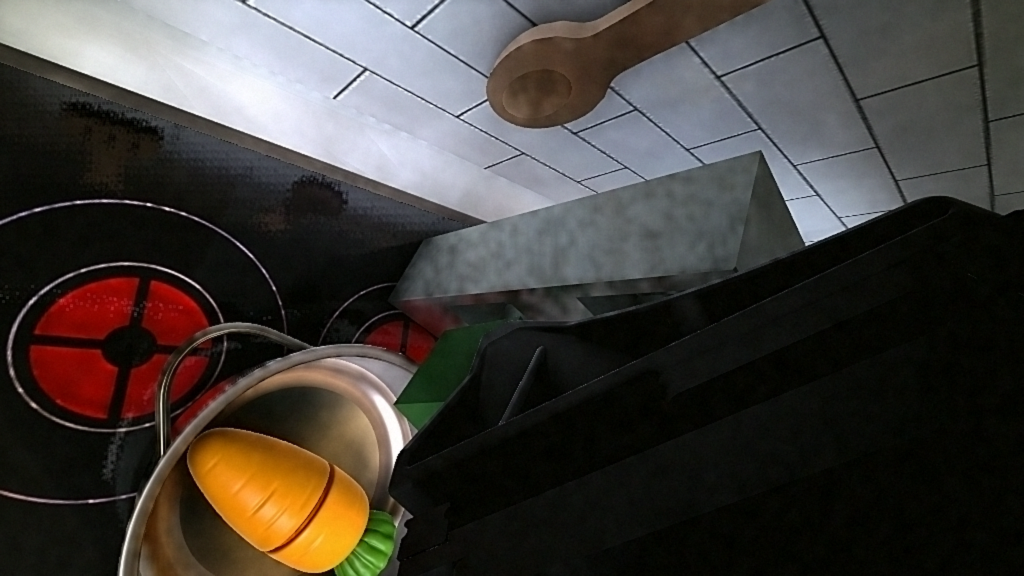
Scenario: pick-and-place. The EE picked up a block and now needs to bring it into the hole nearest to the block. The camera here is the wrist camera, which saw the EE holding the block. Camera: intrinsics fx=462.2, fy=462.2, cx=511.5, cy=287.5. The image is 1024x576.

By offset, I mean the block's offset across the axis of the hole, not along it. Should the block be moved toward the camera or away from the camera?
away from the camera
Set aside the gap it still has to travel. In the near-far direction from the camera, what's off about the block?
It's too near the camera.
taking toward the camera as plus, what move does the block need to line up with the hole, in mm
-21.9 mm
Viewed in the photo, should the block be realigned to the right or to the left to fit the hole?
Left
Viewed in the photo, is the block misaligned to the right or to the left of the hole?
Right
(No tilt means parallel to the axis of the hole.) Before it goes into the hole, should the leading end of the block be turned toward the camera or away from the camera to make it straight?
toward
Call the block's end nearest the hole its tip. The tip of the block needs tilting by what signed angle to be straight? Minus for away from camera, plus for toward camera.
+17°
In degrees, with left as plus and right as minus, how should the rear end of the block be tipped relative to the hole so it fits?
-4°
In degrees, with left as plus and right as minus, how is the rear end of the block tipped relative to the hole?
+4°
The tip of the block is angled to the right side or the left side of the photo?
It is angled to the right side.
